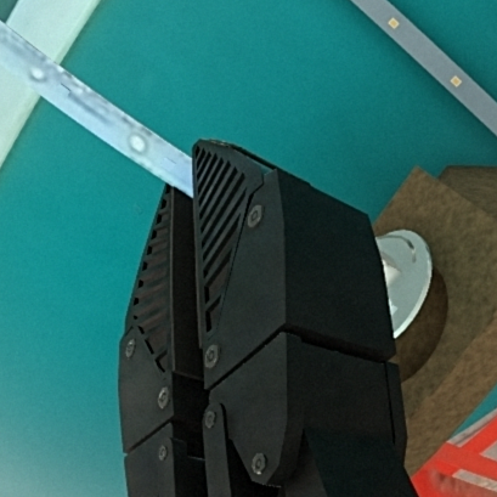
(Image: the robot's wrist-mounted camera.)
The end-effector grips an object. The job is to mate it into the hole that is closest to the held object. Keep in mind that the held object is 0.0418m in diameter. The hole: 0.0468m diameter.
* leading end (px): (383, 290)
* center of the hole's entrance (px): (389, 320)
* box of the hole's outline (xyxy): [339, 255, 448, 389]
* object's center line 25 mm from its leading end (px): (322, 256)
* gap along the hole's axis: 8.3 mm
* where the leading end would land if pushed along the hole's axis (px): (400, 299)
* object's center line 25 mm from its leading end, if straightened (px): (324, 261)

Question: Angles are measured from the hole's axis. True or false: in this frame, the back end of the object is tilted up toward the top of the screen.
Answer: True

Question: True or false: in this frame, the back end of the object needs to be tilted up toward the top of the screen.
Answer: False

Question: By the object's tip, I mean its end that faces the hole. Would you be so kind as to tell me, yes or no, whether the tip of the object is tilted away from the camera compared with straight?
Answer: No

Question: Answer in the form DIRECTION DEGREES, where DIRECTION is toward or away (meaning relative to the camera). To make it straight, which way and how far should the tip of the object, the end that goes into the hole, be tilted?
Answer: away 6

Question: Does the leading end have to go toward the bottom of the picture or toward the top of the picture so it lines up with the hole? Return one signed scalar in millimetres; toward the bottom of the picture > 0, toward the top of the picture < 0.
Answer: 7.9

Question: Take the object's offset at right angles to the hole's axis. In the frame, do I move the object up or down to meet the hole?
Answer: down
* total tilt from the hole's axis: 6°
